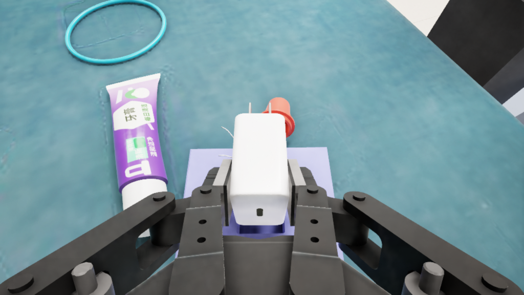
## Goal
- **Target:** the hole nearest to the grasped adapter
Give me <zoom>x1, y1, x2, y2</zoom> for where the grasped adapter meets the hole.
<zoom>180, 100, 350, 270</zoom>
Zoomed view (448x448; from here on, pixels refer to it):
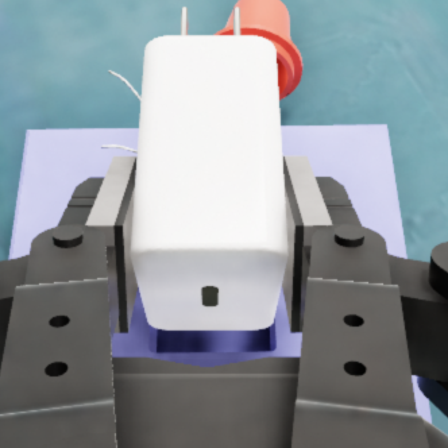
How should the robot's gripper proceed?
Swing the grasped adapter's upper end 4° towards the camera, pivoting on its leading end. Shift the grasped adapter 2.7 mm towards the camera. Then slide it straight in.
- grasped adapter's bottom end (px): [211, 233]
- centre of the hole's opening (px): [211, 249]
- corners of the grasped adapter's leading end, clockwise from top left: [164, 150], [258, 150], [265, 331], [156, 331]
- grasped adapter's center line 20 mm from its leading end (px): [210, 198]
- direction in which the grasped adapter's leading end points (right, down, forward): [0.00, 0.55, 0.84]
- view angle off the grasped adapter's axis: 24°
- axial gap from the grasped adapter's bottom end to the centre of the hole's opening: 4.5 mm
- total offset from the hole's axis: 2.7 mm
